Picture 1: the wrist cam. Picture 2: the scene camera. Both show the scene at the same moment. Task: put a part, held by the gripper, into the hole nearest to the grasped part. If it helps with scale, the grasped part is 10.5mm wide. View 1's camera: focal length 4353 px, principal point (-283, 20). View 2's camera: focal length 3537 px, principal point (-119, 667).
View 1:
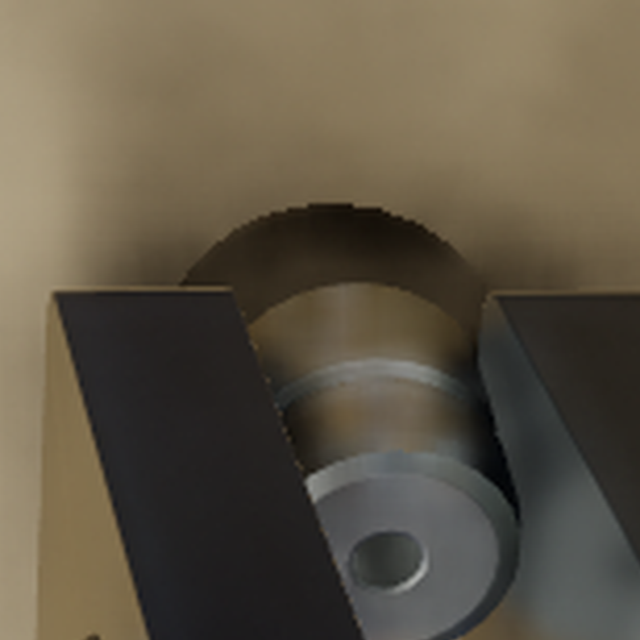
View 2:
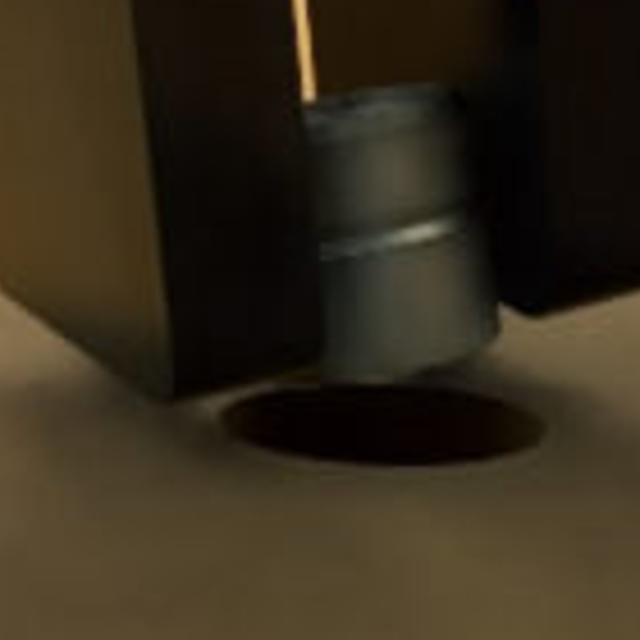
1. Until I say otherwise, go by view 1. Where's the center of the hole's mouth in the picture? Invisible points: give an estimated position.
(332, 362)
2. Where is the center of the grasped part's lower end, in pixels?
(345, 388)
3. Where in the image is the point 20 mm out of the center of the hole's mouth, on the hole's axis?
(335, 609)
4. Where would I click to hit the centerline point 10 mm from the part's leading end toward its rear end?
(384, 547)
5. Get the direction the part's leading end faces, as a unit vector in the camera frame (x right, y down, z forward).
[-0.02, -0.52, 0.85]
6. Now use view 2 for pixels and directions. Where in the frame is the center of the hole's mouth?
(381, 422)
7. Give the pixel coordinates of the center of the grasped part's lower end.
(377, 360)
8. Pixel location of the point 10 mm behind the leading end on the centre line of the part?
(339, 125)
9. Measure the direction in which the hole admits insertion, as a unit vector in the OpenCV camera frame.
[0.00, 0.95, 0.32]
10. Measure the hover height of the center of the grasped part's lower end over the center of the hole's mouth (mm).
2.8 mm
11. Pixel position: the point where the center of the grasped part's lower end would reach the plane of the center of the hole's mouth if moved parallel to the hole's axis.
(374, 425)
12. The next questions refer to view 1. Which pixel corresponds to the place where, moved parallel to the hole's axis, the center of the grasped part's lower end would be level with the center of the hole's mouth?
(345, 356)
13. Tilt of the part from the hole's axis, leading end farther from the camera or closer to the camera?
closer
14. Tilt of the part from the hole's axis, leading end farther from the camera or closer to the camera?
closer
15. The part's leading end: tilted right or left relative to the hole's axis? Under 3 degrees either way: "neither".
left
